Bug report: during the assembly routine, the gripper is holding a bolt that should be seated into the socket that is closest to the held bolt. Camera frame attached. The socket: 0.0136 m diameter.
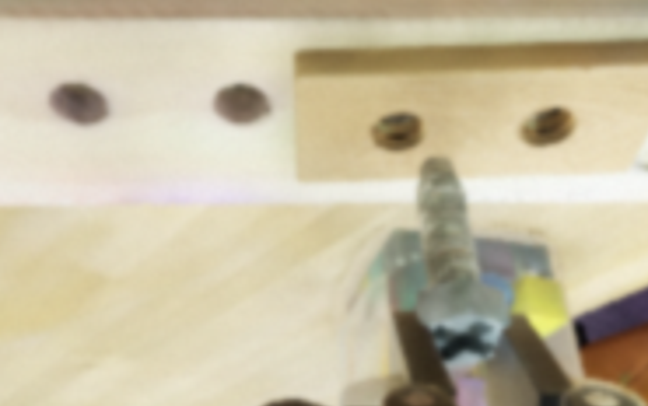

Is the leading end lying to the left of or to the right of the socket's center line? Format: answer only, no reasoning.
right
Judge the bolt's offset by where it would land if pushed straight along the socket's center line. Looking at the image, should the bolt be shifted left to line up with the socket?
Yes
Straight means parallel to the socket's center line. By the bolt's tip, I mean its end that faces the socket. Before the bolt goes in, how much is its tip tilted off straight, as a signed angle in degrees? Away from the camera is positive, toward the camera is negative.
+8°
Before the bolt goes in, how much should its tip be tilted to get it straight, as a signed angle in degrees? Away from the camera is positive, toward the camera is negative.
-8°
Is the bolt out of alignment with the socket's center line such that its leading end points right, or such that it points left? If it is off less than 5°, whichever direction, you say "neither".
neither
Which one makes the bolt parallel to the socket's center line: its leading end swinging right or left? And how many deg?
0°
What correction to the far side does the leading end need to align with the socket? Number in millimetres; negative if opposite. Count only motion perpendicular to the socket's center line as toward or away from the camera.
-4.7
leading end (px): [436, 167]
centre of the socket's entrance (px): [399, 133]
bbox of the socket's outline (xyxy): [371, 114, 426, 150]
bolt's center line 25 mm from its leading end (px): [447, 245]
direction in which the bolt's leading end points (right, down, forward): [0.01, -0.79, 0.61]
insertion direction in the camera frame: [-0.03, -0.87, 0.50]
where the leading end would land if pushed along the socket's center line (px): [432, 140]
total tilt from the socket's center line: 8°
